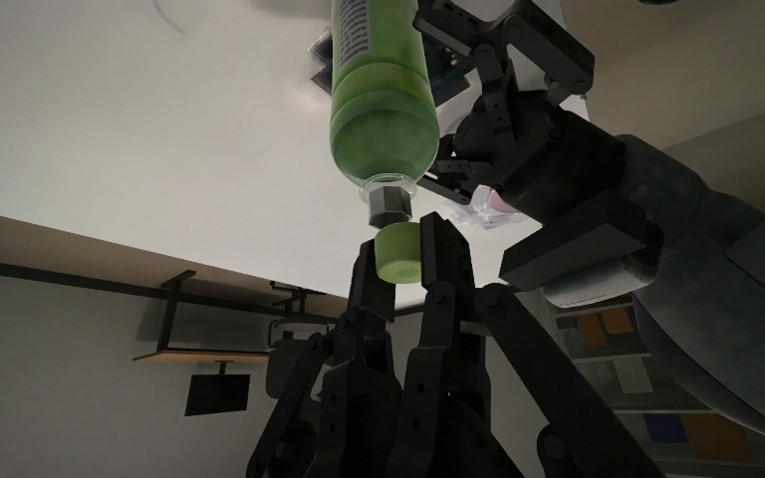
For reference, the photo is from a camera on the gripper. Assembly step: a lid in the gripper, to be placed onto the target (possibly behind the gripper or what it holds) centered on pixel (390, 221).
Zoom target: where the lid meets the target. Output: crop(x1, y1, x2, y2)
crop(330, 140, 480, 290)
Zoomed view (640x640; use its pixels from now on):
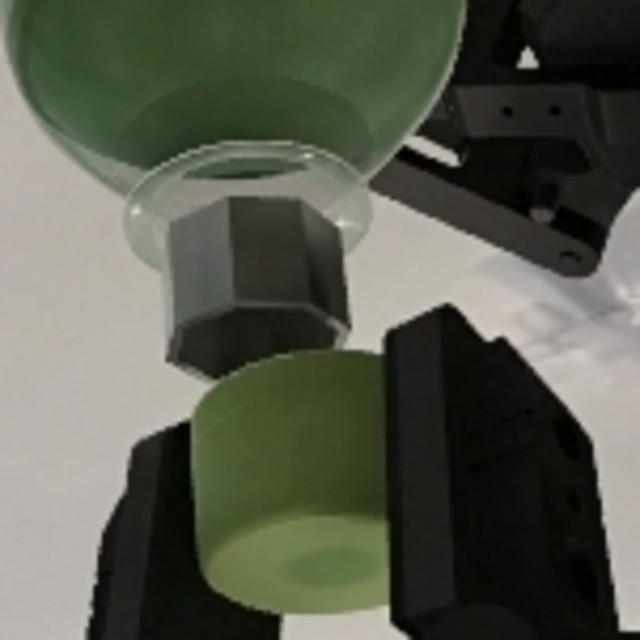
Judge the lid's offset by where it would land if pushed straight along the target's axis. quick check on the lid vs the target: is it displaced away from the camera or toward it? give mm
toward the camera, 12.0 mm
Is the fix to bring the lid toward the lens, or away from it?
Away from the lens, 12.0 mm.
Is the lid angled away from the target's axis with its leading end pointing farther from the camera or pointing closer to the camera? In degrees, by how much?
Farther, 5°
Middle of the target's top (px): (257, 346)
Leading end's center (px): (319, 420)
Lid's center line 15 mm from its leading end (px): (330, 542)
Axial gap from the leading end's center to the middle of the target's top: 16.3 mm
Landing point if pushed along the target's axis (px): (308, 293)
